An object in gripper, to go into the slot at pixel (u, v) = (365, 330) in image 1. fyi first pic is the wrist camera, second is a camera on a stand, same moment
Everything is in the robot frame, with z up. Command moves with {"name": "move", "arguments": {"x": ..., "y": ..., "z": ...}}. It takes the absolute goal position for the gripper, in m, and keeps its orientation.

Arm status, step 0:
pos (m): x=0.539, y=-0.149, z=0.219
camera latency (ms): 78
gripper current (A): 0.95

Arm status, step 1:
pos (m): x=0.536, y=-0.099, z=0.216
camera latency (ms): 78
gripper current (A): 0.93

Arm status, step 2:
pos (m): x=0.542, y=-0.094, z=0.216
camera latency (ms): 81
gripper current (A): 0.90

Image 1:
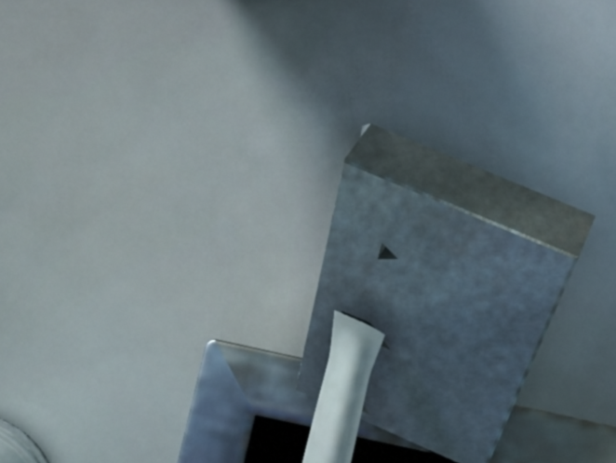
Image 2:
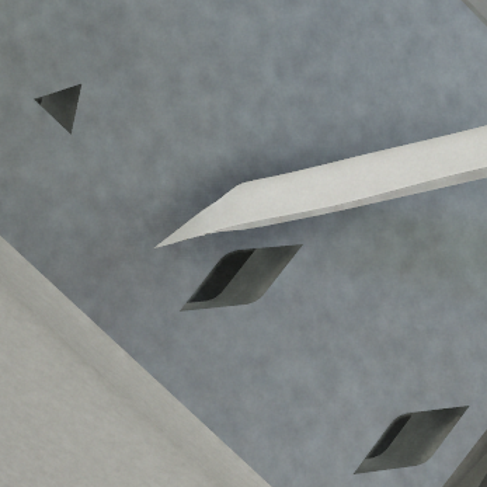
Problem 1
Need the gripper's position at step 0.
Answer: x=0.539, y=-0.149, z=0.219
